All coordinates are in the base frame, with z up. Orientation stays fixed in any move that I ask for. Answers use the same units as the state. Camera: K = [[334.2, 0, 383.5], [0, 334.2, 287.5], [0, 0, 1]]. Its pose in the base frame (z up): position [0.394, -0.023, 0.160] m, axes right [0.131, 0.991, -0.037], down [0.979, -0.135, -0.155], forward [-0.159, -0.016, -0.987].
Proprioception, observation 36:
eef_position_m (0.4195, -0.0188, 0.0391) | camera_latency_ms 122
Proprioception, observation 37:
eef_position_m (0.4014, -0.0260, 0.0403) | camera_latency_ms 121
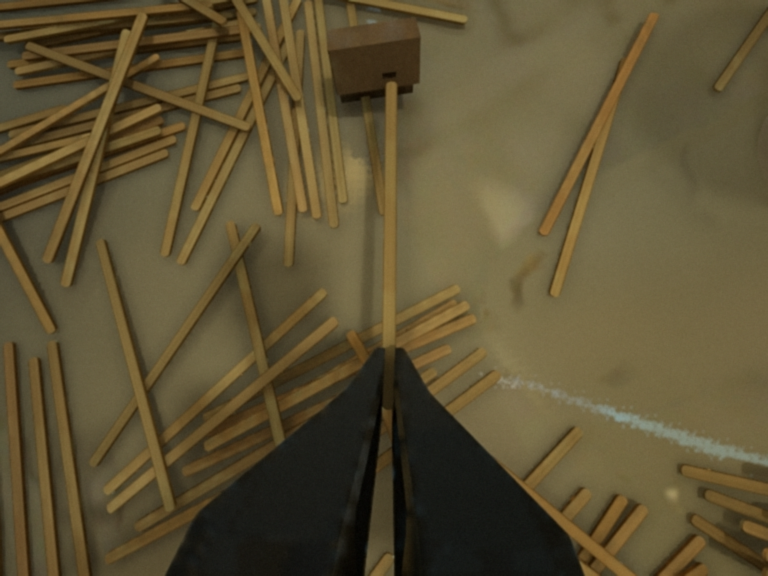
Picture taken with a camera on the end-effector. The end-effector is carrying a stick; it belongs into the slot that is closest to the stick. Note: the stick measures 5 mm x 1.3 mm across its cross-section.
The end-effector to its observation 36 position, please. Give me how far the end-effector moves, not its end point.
(0.0181, 0.0072, -0.0012)
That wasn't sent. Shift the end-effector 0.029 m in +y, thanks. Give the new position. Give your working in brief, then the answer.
Now at (0.4014, -0.0260, 0.0403)
Move by (0.0000, 0.0290, 0.0000)
x: 0.4014 + 0.0000 = 0.4014
y: -0.0260 + 0.0290 = 0.0030
z: 0.0403 + 0.0000 = 0.0403
Answer: (0.4014, 0.0030, 0.0403)
